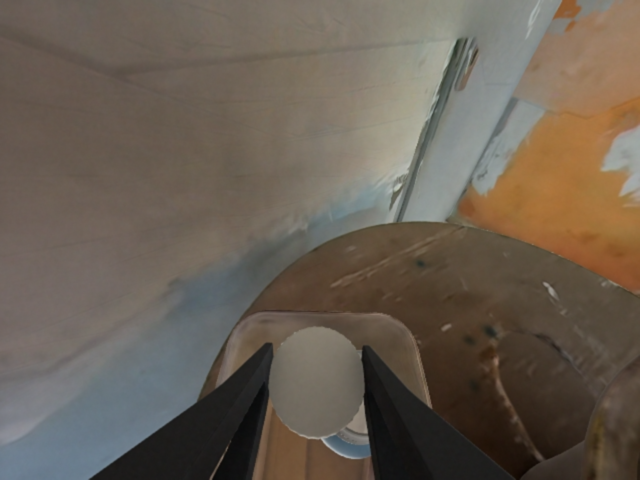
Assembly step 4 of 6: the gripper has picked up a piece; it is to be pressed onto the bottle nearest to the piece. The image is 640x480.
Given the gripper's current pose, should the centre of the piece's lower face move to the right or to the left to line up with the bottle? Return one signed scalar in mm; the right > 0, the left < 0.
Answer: 21

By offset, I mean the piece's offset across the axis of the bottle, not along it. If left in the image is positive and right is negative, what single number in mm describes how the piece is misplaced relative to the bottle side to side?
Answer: +21 mm

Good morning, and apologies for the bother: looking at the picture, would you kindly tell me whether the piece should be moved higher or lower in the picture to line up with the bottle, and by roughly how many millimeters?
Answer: Lower, by 3 mm

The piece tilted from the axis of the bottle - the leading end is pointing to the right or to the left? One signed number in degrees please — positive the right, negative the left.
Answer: -0.1

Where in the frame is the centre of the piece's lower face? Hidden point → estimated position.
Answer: x=316, y=381

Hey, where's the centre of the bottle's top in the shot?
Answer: x=361, y=389

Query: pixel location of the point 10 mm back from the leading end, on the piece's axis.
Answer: x=316, y=375

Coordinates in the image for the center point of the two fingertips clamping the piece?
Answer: x=317, y=355

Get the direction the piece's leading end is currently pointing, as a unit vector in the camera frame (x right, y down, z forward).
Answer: [-0.01, 0.67, 0.74]

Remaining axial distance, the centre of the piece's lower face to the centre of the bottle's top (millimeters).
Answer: Unclear from nearly end-on: roughly 0 to 10 mm. A look from the side would settle it.

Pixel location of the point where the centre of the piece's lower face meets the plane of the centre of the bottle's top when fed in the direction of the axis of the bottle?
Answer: x=316, y=382

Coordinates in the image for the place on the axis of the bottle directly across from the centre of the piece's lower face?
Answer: x=362, y=388

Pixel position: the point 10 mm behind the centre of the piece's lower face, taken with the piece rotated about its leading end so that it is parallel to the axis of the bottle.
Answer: x=316, y=376
